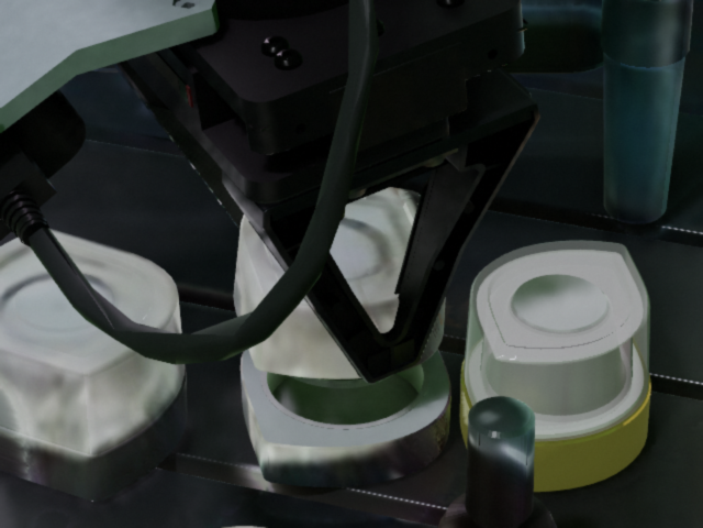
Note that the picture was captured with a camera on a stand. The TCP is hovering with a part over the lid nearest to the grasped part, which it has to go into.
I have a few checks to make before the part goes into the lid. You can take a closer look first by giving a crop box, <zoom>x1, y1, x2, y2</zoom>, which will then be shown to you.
<zoom>160, 230, 440, 510</zoom>
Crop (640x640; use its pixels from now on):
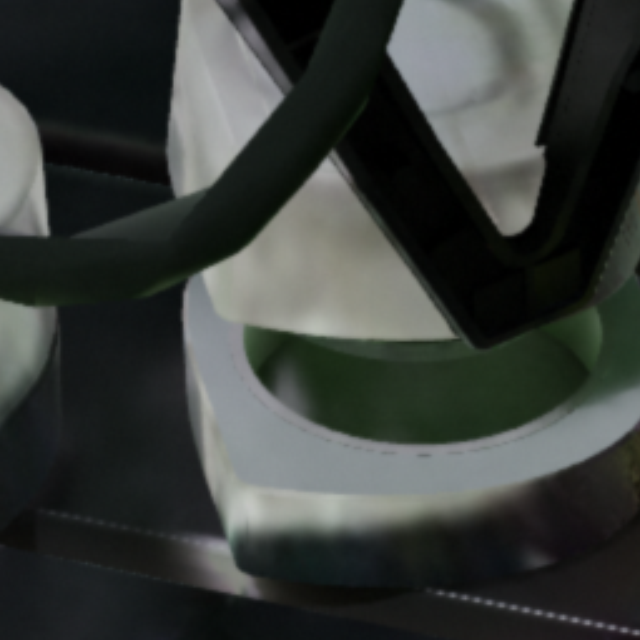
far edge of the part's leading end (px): (399, 169)
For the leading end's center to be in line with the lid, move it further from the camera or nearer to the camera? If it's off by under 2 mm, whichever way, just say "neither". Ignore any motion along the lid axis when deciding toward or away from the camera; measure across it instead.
nearer
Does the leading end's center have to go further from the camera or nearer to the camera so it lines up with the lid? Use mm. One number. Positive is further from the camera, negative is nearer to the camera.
-4
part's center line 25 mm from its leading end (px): (415, 65)
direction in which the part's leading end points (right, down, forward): [-0.07, 0.83, 0.55]
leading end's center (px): (399, 263)
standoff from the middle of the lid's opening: 6 mm
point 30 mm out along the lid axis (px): (421, 100)
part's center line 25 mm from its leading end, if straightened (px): (398, 70)
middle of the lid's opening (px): (422, 330)
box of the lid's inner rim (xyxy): [247, 225, 599, 441]
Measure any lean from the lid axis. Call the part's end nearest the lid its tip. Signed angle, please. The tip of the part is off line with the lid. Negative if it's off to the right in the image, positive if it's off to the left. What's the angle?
3.9°
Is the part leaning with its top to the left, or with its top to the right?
Top to the right
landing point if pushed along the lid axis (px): (400, 308)
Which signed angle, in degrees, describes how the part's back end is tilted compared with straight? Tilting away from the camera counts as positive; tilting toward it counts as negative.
+2.2°
